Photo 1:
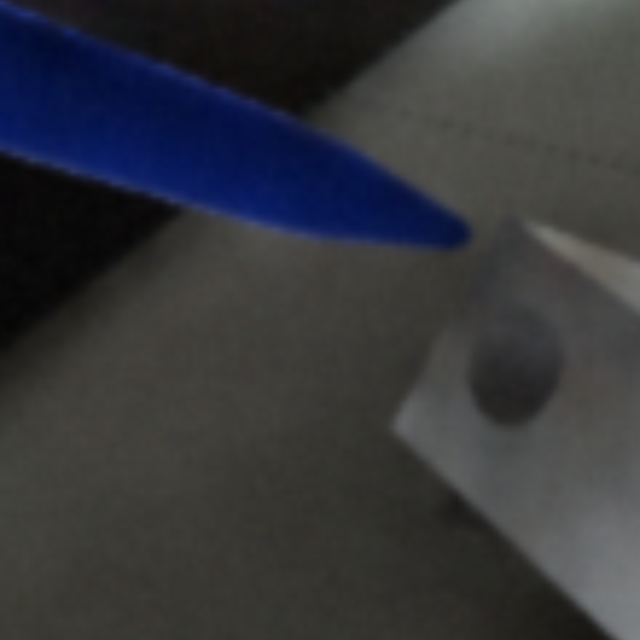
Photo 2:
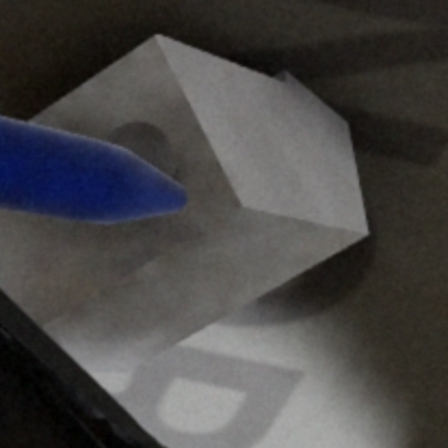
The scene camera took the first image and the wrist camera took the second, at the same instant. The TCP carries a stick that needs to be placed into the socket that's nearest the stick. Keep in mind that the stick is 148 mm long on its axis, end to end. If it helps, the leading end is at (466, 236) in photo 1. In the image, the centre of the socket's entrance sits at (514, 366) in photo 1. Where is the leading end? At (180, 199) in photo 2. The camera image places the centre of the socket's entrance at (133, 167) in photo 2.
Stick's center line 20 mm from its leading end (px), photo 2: (59, 175)
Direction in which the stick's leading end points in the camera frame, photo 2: [0.59, 0.10, 0.80]
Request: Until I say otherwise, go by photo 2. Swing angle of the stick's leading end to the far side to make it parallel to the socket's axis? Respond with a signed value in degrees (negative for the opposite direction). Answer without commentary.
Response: 0.1
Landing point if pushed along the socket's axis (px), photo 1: (517, 254)
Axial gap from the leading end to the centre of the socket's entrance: 5.1 mm
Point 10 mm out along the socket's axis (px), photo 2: (78, 154)
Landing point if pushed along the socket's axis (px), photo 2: (207, 204)
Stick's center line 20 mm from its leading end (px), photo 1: (200, 144)
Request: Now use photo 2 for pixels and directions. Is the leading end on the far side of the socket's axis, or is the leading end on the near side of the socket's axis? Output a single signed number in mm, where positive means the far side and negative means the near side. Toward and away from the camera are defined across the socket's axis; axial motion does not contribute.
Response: -7.6
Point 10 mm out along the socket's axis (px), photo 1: (405, 342)
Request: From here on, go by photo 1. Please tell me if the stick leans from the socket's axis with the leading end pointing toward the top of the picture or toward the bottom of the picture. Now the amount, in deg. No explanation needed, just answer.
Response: Down, 0.2 degrees
